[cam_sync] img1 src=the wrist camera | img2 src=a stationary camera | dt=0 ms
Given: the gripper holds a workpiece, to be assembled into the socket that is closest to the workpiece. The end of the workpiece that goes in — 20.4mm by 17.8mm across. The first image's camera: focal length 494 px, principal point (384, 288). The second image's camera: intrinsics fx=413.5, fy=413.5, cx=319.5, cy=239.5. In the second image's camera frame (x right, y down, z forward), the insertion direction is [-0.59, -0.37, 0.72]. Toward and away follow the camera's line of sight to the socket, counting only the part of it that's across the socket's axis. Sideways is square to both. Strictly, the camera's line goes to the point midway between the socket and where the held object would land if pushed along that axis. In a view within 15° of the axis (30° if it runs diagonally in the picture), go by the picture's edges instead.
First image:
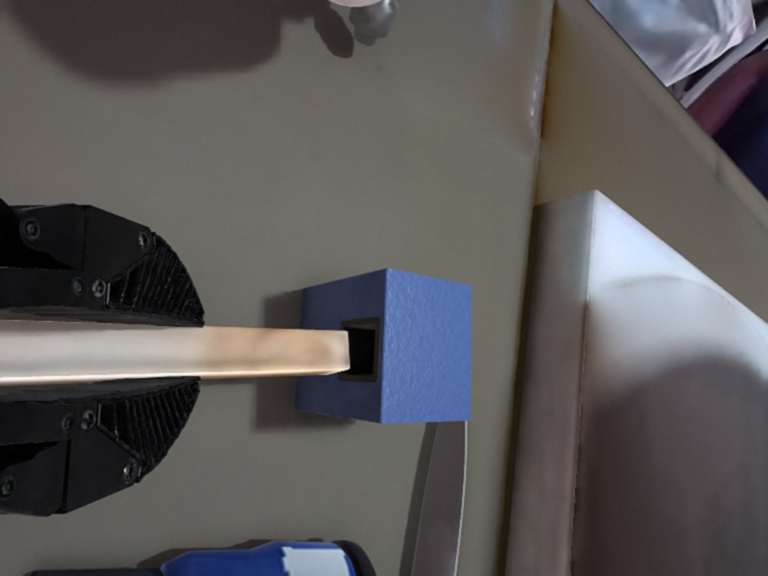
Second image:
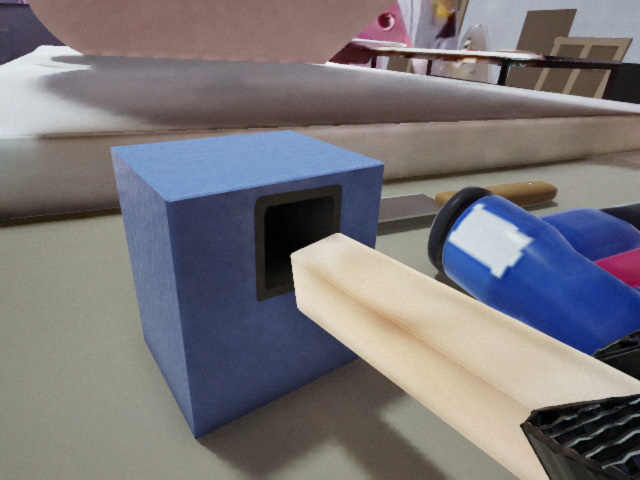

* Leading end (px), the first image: (338, 353)
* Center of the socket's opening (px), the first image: (357, 349)
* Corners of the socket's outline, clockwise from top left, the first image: (343, 326), (375, 323), (373, 375), (341, 374)
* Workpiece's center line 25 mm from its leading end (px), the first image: (290, 352)
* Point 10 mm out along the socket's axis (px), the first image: (339, 348)
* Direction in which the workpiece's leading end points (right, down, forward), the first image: [0.79, 0.08, 0.61]
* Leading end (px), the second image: (317, 269)
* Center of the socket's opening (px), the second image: (300, 242)
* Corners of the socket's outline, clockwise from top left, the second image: (263, 207), (334, 193), (329, 270), (265, 291)
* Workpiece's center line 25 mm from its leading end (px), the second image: (380, 311)
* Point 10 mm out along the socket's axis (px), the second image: (320, 255)
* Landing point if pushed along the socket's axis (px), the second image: (304, 260)
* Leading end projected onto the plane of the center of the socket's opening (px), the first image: (349, 353)

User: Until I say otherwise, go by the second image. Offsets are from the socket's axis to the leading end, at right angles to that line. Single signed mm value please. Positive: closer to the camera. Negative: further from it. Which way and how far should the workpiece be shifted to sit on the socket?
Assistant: 6

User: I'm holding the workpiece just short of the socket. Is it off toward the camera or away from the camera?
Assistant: It's off away from the camera.

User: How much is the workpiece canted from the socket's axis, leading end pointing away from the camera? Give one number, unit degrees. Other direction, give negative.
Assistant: -3

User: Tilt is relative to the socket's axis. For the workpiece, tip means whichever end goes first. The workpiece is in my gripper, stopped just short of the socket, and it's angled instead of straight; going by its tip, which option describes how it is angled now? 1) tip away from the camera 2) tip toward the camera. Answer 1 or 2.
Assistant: 2

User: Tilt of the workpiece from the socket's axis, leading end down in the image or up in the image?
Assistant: Down

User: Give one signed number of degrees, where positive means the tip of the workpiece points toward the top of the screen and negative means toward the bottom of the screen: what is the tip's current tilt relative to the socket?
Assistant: -2

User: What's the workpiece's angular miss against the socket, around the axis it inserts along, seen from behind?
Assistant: 9 degrees counterclockwise

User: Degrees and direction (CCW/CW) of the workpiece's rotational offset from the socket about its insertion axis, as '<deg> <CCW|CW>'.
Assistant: 9 CCW

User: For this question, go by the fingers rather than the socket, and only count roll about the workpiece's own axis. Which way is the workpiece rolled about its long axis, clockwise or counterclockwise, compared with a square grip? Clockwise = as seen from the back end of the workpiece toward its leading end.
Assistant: Counterclockwise
